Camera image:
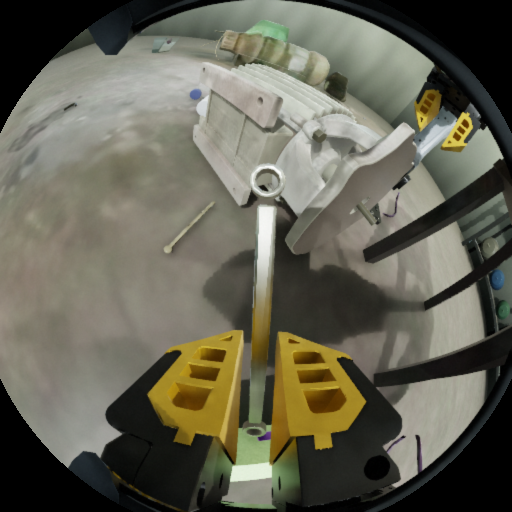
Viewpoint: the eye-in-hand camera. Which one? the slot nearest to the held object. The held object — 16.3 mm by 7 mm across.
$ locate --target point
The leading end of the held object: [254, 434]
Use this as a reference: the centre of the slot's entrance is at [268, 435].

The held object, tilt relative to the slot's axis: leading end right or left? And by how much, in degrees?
right, 1°
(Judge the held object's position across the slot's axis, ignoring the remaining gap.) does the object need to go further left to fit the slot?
no
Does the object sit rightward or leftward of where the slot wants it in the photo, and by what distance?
Leftward, 11 mm
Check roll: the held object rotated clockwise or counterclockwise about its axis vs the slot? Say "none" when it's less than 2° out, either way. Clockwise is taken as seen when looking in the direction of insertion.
clockwise
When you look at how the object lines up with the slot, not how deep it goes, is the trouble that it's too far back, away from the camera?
No
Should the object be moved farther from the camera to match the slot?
Yes
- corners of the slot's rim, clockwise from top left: [257, 433], [278, 430], [281, 437], [258, 440]
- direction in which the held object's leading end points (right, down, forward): [-0.04, 0.99, 0.13]
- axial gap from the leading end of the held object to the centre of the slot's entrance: 0.011 m
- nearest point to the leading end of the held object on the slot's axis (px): [270, 429]
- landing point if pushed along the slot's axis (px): [253, 440]
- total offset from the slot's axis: 0.013 m
